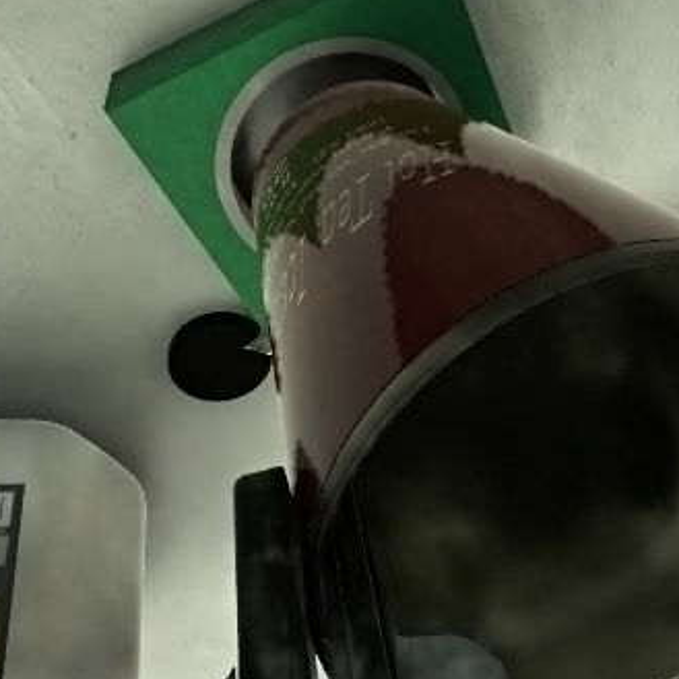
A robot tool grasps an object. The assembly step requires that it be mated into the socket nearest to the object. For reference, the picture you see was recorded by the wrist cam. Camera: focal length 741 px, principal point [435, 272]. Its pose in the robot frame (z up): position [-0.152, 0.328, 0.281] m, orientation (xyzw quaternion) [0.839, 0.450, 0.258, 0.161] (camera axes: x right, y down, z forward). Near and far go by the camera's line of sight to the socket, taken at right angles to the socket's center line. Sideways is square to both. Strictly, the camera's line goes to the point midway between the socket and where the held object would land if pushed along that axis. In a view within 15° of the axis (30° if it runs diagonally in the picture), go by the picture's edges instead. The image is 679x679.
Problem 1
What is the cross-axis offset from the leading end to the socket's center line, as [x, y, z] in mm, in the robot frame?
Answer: [-3.5, -1.0, 0.0]
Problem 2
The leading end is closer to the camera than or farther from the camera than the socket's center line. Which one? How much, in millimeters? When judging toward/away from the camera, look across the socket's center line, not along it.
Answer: 3.4 mm farther
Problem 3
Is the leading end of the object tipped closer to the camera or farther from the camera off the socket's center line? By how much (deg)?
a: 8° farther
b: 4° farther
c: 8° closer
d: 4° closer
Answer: b
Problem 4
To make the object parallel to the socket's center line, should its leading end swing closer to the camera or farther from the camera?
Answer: Closer
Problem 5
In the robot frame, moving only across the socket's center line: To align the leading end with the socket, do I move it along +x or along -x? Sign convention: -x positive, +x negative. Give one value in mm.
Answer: +3.5
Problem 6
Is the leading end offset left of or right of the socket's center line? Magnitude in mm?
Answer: 1.4 mm right
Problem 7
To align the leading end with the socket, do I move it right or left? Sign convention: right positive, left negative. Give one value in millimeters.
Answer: -1.4
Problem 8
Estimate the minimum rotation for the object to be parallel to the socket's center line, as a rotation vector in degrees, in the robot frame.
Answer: [4, 3, 0]
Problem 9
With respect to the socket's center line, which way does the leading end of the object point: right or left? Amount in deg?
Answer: 4° left
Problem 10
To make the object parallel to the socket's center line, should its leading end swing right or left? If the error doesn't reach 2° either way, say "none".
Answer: Right
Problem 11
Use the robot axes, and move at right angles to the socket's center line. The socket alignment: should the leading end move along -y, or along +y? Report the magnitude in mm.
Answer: 1.0 mm -y
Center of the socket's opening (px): [349, 168]
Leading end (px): [367, 195]
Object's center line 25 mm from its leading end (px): [390, 225]
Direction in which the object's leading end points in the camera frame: [-0.32, -0.42, 0.85]
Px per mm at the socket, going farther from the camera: 2.9
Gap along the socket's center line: 15.3 mm
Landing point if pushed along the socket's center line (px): [357, 174]
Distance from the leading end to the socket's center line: 3.7 mm
